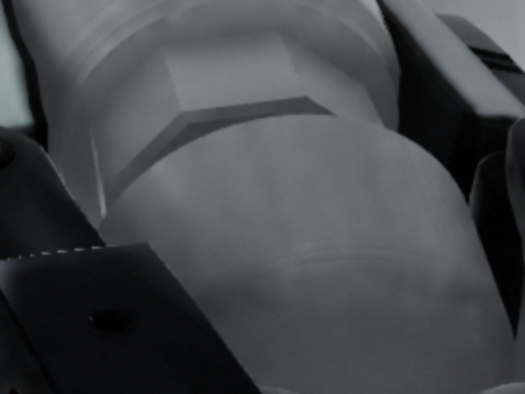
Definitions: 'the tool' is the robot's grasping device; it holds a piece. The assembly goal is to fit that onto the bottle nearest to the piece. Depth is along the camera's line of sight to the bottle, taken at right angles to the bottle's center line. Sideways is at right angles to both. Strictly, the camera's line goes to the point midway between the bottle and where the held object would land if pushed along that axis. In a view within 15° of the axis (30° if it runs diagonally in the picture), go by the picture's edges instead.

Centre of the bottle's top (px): (252, 217)
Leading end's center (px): (275, 275)
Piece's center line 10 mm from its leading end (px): (309, 365)
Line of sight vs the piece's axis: 45.1 deg
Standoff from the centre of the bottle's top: 10.0 mm
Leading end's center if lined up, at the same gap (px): (279, 296)
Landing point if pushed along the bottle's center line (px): (248, 197)
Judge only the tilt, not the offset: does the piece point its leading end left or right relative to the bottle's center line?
Left
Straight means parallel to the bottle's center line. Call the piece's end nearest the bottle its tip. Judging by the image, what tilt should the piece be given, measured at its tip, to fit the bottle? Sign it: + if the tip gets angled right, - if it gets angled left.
1.5°
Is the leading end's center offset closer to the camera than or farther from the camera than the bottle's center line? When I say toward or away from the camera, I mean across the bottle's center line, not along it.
Closer
